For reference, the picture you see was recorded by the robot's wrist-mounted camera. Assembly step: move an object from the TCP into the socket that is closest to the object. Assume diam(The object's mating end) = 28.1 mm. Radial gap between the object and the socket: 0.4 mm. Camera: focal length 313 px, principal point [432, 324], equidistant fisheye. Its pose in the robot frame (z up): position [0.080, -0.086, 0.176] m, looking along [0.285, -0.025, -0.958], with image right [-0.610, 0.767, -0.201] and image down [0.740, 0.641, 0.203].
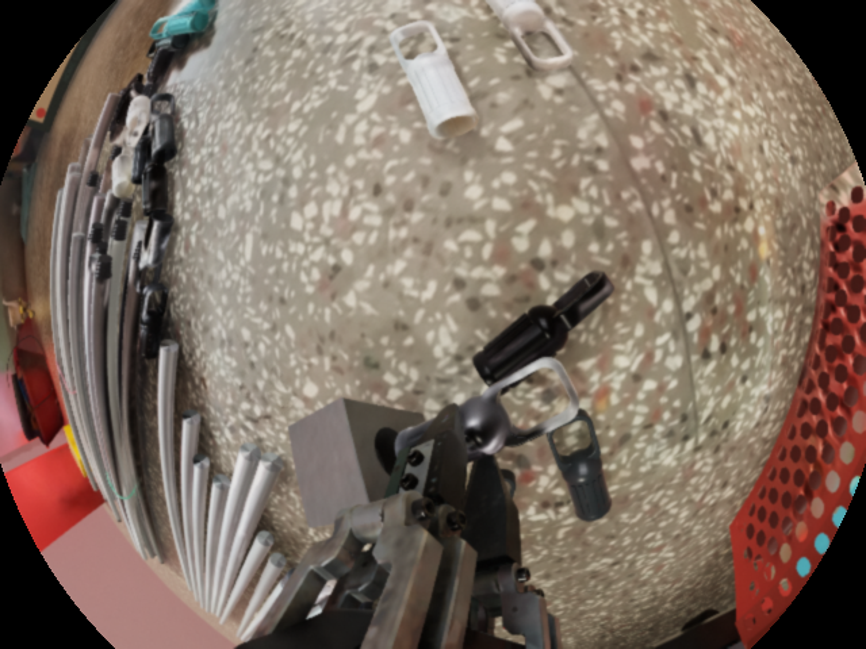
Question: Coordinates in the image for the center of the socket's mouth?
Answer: [394, 453]
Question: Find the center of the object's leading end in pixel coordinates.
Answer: [413, 455]
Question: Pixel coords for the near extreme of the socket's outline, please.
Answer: [377, 458]
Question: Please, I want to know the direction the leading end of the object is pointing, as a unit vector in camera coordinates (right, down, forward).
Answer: [-0.79, 0.51, 0.34]
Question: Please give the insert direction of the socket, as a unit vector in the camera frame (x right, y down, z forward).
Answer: [-0.83, 0.49, 0.28]
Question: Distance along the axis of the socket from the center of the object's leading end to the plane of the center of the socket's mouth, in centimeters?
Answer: 0.9 cm
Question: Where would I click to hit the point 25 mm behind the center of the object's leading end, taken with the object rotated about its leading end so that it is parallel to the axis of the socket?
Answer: [457, 437]
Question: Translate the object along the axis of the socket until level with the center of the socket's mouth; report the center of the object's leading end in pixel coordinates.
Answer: [399, 461]
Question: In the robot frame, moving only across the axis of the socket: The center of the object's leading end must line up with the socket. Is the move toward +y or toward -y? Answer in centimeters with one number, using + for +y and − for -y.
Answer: -0.5
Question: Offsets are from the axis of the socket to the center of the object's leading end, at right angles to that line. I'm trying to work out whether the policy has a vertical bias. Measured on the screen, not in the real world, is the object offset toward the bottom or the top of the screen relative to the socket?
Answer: Bottom
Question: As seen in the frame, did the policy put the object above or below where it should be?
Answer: Below
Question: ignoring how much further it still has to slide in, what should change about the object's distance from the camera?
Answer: make it closer
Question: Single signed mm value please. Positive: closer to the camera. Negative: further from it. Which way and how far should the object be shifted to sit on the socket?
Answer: 2
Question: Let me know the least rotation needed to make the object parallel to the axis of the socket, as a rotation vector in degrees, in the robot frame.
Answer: [-1, -3, -2]
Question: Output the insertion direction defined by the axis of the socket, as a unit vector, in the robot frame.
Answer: [0.95, -0.32, 0.00]
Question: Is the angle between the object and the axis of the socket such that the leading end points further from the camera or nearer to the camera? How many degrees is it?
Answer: 4° further
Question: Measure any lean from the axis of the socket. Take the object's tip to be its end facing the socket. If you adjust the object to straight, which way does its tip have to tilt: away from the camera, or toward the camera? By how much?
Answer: Toward the camera, 4 degrees
